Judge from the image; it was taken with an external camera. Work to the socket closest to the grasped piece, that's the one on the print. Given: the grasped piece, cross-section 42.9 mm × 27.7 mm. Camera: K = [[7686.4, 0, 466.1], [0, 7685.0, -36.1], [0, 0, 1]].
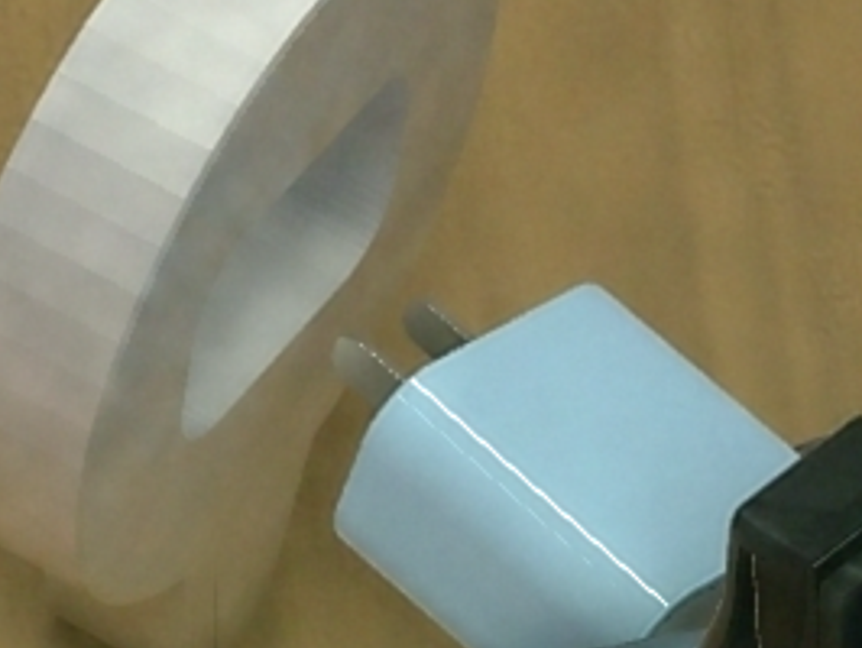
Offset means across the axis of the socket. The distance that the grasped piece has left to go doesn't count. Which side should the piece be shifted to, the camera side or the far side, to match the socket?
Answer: The camera side, 7.2 mm.

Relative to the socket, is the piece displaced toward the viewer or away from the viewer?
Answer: Away from the viewer

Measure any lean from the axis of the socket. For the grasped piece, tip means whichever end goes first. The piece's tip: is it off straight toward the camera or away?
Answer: Away, by 6.4°.

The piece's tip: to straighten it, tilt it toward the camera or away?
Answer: Toward, by 6.4°.

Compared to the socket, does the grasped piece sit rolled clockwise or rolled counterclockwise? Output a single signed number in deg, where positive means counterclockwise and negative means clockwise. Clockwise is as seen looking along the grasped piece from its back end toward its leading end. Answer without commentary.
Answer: -10.2

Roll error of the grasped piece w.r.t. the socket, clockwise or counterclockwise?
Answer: Clockwise

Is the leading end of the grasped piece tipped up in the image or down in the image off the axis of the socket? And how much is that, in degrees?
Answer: Up, 11.7°

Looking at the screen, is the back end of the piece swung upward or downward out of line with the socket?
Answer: downward

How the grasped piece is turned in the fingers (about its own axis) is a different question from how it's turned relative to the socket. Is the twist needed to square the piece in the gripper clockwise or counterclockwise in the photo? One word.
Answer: counterclockwise

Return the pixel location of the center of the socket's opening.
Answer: (297, 257)

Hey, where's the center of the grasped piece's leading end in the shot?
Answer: (373, 326)

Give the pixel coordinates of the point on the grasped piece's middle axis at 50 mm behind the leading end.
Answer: (675, 587)

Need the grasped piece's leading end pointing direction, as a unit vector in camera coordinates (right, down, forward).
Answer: [-0.71, -0.59, 0.40]

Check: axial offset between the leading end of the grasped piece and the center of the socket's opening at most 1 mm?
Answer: No

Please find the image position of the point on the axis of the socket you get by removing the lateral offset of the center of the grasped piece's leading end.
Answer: (370, 296)

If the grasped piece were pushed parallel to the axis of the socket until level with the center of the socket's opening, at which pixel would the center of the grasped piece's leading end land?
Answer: (300, 287)

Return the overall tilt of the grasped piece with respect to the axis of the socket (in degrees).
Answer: 13.3°
